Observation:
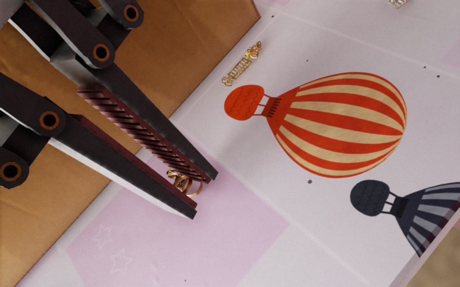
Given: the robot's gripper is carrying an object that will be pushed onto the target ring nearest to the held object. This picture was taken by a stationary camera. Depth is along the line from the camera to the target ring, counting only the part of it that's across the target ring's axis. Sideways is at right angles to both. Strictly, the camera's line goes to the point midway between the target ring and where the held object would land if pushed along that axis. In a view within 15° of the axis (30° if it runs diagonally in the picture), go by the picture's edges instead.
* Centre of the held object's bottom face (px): (183, 186)
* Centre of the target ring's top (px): (190, 185)
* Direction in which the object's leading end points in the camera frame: [0.59, 0.57, 0.57]
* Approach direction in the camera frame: [0.42, 0.48, 0.77]
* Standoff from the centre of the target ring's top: 11.0 mm
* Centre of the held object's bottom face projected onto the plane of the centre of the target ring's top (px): (194, 195)
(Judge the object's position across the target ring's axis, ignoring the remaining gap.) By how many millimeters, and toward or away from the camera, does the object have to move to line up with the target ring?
6.0 mm away from the camera.
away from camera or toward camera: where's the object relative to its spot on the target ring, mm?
toward camera, 6.0 mm
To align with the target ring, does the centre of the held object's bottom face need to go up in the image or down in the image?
Up
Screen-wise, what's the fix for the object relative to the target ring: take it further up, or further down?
Take it further up on the screen.
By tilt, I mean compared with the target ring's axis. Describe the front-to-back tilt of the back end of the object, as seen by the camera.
Leaning away from the camera
